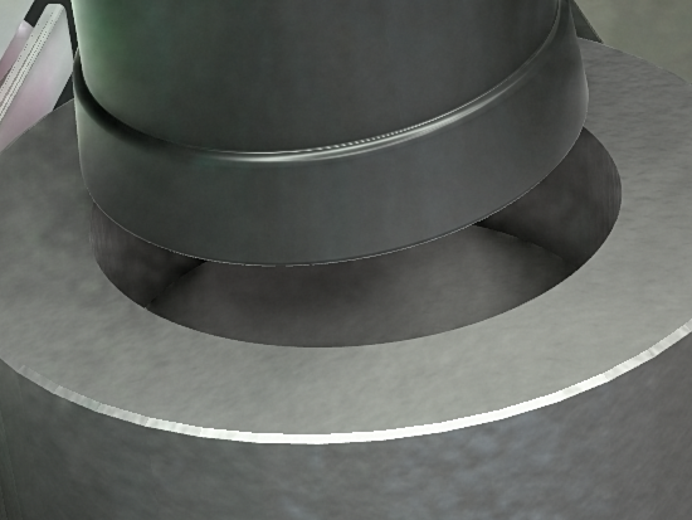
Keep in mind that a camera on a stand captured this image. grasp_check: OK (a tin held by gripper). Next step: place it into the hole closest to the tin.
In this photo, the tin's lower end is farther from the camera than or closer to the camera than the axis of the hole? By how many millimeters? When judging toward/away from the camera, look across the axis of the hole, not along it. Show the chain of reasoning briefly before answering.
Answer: Bottom at (332, 121), hole at (353, 197)
Gap along the axis ≈ 9.2 mm
Pushed straight in, it lands at (337, 175)
Its miss has a component of 22.8 px farther from the camera
Scale that way ≈ 3.38 px/mm
Offset = 22.8 / 3.38 = 6.7 mm
Final answer: Farther, 6.7 mm

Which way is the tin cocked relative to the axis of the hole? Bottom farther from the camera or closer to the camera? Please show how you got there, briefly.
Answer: If it were straight, the tin would be seen about 62° from end-on
It's seen about 60° from end-on
Its rear end leans 62 - 60 = 2° closer to the camera, so its bottom points farther from the camera
Final answer: Farther

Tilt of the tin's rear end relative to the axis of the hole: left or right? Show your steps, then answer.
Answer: Bottom at (332, 121)
10 mm back along its center line: (323, 62)
If it were straight, that would be at (327, 60)
The difference has a component of 4.0 px left
At about 6.92 px/mm, that's 4.0 / 6.92 = 0.6 mm
Its rear end leans asin(0.6 / 10) = 3° that way, so its bottom points right
Final answer: Left
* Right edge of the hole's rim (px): (619, 172)
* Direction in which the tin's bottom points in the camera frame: [0.15, 0.80, 0.59]
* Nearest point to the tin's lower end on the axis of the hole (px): (348, 142)
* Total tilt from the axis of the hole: 4°
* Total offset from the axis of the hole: 7.0 mm
